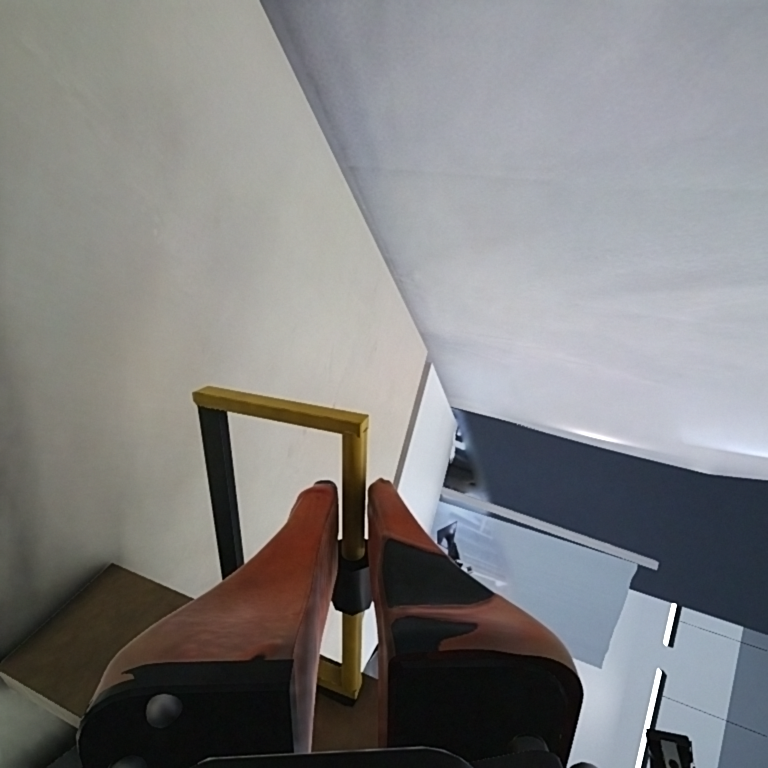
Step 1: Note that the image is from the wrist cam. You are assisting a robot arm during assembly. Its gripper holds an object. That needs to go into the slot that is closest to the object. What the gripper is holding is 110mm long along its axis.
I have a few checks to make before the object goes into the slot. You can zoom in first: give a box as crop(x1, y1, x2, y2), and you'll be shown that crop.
crop(60, 328, 500, 768)
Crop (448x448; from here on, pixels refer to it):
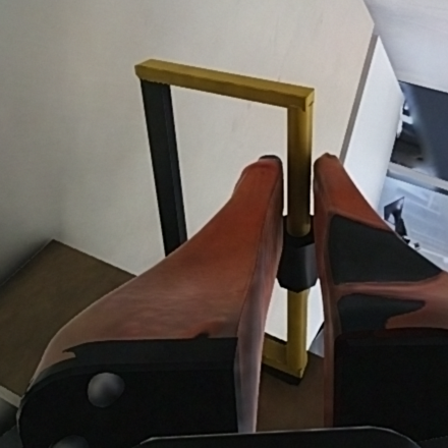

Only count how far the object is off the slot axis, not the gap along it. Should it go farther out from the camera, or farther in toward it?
Farther out from the camera, 2.1 mm.
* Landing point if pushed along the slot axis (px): (236, 348)
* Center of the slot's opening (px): (234, 343)

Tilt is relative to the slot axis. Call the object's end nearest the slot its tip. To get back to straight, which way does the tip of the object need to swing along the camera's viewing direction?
Away from the camera
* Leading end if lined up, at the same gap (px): (234, 337)
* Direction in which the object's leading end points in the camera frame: [-0.04, 0.93, 0.35]
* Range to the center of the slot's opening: 19.2 cm
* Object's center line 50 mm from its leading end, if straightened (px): (231, 260)
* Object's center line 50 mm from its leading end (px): (229, 241)
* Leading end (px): (236, 343)
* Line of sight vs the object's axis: 34°
